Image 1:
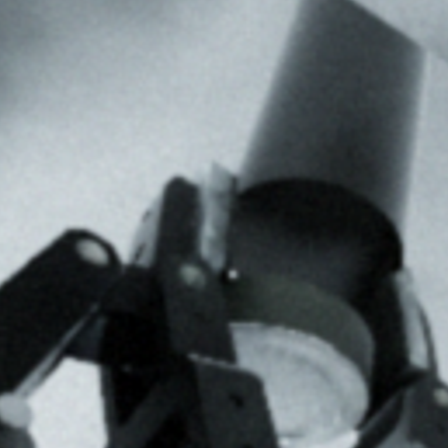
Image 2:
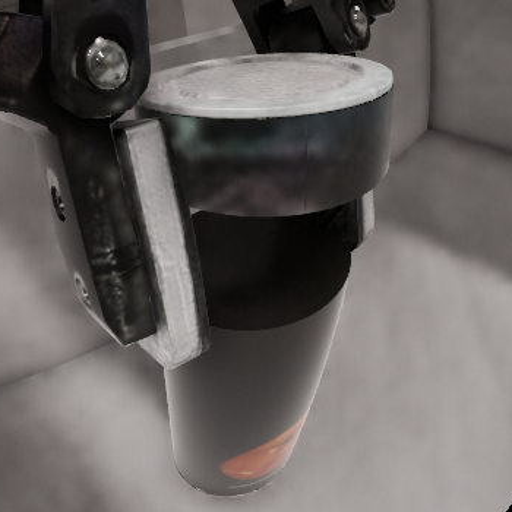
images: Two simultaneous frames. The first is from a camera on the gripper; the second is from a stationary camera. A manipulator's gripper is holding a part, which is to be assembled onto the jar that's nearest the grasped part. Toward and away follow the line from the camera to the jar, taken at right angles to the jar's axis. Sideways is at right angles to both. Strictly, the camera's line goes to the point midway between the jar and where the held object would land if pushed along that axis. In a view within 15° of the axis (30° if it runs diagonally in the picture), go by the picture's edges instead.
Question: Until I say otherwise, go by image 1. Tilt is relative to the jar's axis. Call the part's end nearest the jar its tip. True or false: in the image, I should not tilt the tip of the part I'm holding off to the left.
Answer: True
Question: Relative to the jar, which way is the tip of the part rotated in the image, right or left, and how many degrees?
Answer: Left, 4 degrees
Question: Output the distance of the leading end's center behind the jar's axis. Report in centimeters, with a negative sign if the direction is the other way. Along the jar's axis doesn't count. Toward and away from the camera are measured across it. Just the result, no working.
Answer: 0.39
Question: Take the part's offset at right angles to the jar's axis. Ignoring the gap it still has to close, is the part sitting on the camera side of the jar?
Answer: No
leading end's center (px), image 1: (270, 342)
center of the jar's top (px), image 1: (309, 249)
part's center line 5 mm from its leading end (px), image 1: (267, 362)
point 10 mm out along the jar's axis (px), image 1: (300, 284)
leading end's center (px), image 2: (264, 152)
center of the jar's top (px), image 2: (251, 252)
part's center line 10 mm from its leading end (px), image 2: (262, 90)
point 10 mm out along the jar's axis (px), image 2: (251, 209)
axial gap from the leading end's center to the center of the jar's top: 2.34 cm
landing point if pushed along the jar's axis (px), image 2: (263, 266)
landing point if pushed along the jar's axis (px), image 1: (292, 257)
